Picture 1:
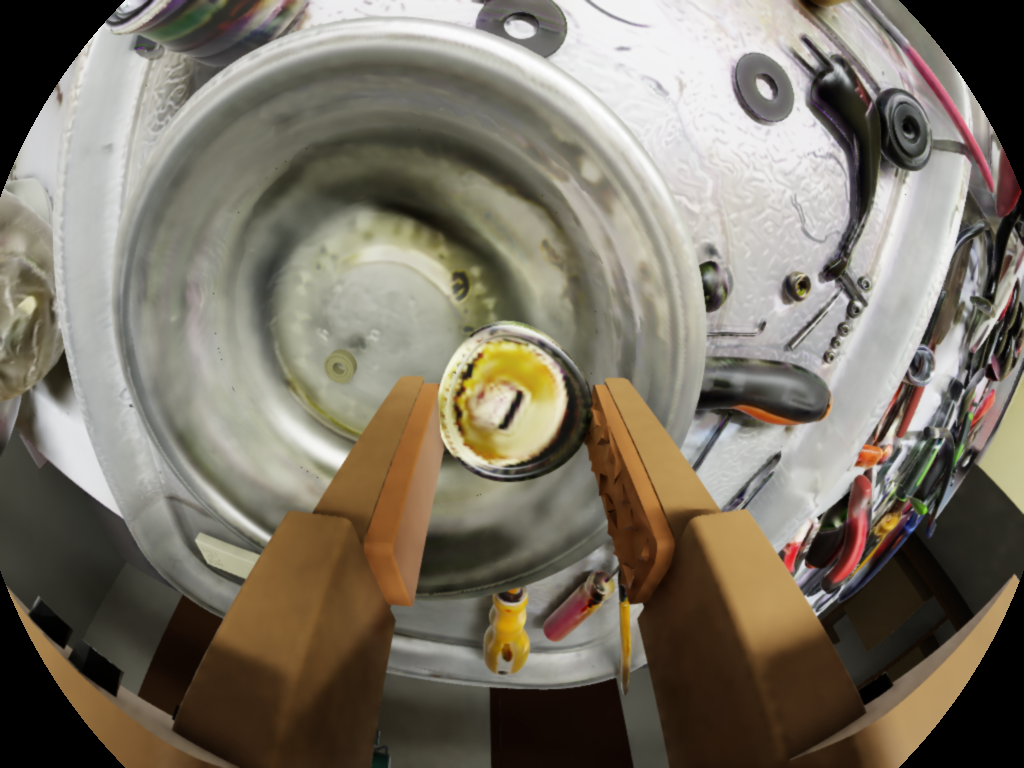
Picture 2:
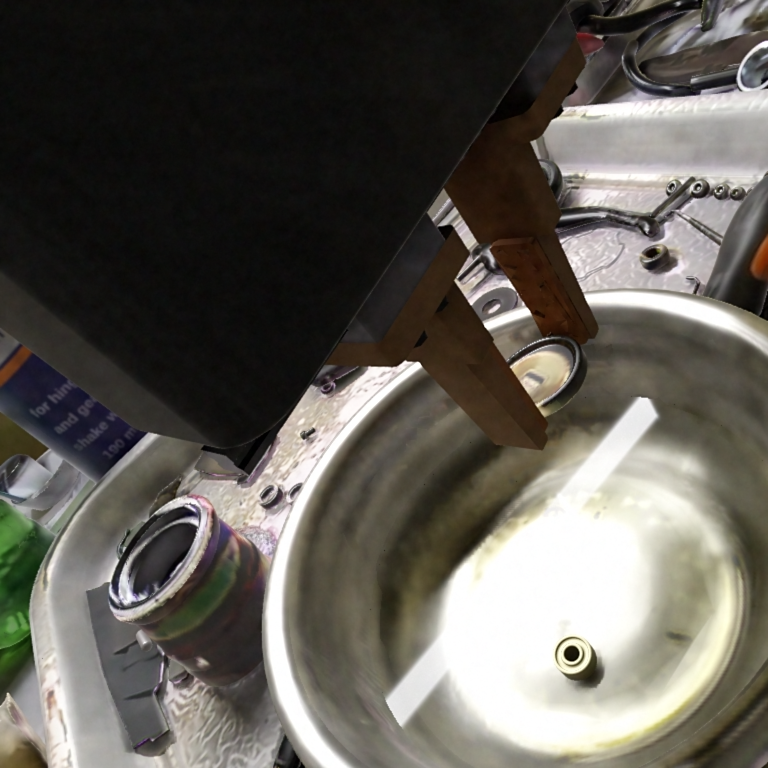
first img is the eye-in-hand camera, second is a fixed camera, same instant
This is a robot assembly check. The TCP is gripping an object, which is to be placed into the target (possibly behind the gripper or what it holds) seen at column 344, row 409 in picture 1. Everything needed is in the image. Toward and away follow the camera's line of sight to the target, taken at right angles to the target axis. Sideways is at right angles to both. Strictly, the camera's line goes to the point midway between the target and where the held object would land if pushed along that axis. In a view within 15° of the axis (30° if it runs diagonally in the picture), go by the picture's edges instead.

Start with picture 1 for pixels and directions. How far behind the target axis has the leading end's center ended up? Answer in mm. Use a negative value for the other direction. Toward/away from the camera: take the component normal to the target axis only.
-15.4
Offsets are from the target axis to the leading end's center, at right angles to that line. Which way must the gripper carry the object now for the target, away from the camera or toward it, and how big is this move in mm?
Away from the camera, 15.4 mm.
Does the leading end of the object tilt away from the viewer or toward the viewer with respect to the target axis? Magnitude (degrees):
7° away
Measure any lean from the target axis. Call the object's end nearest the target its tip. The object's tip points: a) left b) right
b
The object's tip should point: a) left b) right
a
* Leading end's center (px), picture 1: (509, 400)
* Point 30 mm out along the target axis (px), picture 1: (279, 524)
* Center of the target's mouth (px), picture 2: (504, 500)
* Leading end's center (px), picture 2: (538, 385)
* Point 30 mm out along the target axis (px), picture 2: (443, 421)
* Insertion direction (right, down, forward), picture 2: [0.53, 0.65, 0.54]
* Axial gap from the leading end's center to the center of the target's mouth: 3.5 mm
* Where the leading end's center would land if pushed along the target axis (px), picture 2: (543, 394)
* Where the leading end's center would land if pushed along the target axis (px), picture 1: (509, 390)
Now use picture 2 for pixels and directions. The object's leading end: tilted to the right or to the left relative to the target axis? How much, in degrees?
6° right
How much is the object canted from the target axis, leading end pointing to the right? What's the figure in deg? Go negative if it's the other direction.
6
